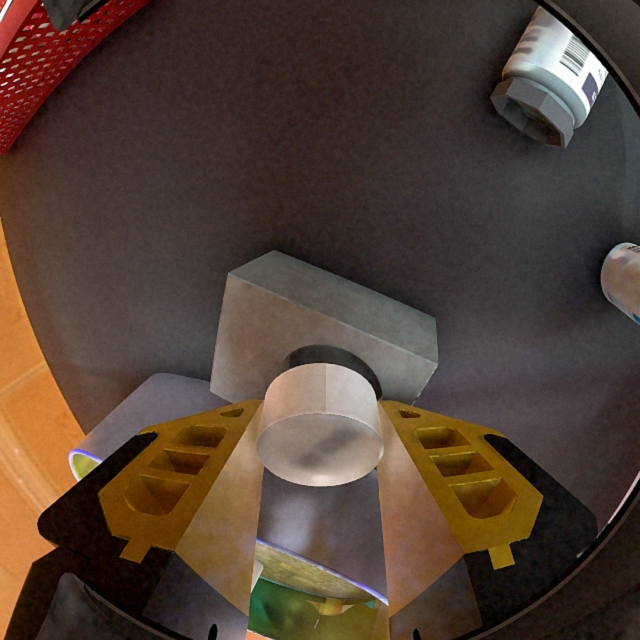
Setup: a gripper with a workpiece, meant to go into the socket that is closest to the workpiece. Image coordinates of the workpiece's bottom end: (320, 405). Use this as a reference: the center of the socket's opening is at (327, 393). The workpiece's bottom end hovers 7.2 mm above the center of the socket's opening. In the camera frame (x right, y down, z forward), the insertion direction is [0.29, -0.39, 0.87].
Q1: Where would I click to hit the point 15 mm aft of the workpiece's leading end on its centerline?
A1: (320, 443)
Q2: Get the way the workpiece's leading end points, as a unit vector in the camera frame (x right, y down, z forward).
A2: [0.01, -0.51, 0.86]
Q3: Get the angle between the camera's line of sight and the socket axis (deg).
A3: 40°
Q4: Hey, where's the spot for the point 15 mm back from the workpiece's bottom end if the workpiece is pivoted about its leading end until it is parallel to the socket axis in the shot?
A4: (304, 437)
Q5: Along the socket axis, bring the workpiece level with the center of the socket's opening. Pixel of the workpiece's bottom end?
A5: (326, 392)
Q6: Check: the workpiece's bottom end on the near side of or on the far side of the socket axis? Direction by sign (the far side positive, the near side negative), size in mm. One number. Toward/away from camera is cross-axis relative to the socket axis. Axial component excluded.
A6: -0.4
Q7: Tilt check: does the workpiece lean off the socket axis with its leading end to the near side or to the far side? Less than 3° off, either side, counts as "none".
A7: none
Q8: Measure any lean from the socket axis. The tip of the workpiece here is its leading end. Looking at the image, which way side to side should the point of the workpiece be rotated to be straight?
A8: Right
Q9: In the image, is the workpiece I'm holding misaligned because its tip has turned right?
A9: No
